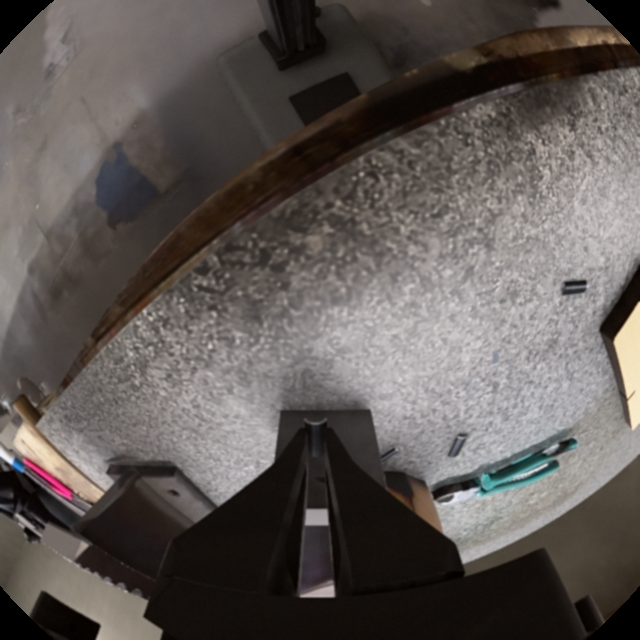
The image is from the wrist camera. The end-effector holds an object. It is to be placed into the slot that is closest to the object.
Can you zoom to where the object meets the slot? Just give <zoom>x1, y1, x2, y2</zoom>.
<zoom>260, 400, 370, 510</zoom>
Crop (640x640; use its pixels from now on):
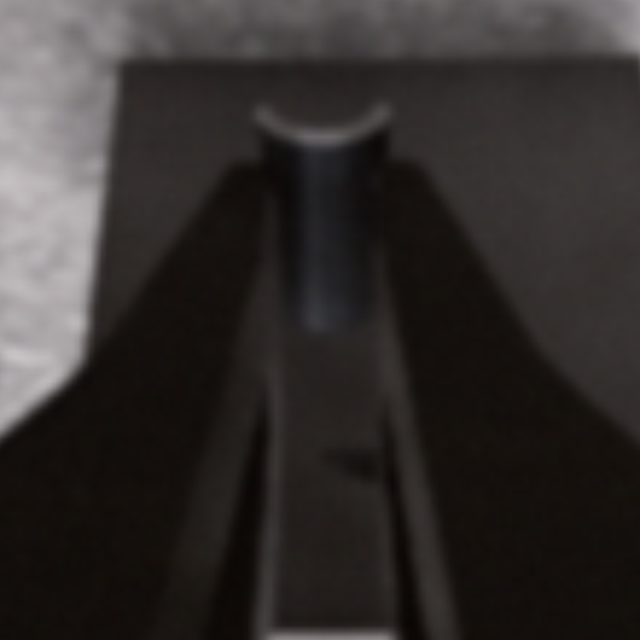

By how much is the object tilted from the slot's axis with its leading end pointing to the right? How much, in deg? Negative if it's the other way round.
1

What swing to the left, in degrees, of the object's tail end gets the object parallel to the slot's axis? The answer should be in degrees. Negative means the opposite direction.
-1

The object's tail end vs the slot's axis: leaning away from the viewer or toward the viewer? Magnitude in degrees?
toward, 4°

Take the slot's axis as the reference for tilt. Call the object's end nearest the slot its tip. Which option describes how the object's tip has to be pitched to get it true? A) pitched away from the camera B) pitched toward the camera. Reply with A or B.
B

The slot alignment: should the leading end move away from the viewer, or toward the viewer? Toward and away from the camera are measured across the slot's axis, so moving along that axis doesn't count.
toward

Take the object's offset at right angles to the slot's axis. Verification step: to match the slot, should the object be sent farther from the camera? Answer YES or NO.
NO
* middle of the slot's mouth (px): (380, 466)
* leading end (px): (330, 318)
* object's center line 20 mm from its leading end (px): (324, 158)

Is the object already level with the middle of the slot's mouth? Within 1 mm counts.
no
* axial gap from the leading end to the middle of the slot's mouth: 18.2 mm
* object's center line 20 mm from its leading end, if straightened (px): (330, 141)
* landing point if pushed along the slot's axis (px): (329, 444)
